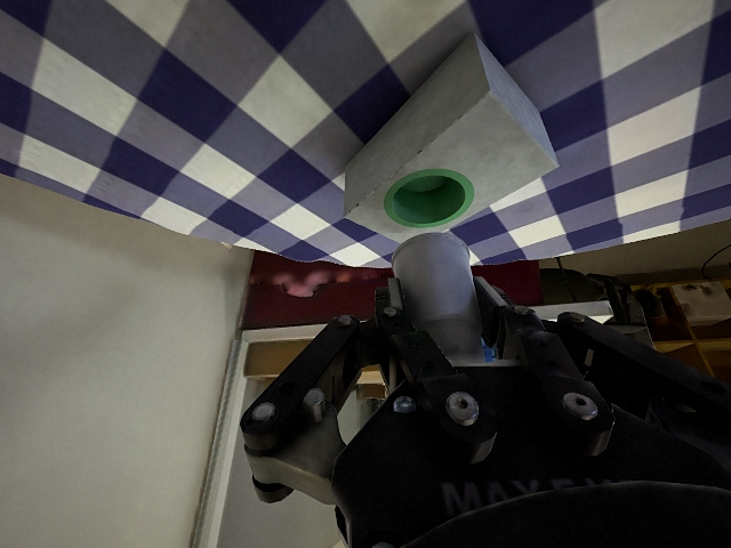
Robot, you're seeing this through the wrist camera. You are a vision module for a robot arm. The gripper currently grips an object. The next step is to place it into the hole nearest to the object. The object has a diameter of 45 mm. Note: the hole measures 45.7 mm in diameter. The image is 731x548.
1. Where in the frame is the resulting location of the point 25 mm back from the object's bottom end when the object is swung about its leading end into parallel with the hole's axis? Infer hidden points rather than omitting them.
(433, 299)
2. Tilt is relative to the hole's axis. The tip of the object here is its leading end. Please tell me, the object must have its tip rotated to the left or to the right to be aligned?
To the right.
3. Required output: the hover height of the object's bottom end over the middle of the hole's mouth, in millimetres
39
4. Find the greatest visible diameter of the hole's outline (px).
74
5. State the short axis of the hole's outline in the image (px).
47
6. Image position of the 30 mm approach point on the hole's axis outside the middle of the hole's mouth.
(432, 242)
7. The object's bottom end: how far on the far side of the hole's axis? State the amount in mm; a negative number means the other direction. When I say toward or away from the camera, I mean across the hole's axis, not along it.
4
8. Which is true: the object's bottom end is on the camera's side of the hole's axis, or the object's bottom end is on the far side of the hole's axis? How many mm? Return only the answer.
4 mm to the far side
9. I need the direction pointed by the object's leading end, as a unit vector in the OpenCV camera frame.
[0.01, -0.78, 0.63]
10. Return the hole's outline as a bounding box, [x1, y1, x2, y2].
[391, 175, 465, 223]
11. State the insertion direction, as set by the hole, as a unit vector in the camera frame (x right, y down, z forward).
[0.01, -0.89, 0.45]
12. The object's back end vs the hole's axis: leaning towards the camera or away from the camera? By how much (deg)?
12° towards
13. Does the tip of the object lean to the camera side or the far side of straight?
It leans to the far side, by 12°.
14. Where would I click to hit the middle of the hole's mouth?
(427, 202)
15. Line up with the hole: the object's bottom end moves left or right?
Right
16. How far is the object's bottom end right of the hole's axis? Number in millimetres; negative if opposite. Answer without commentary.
-3
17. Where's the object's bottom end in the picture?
(429, 259)
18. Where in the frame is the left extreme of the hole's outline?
(392, 207)
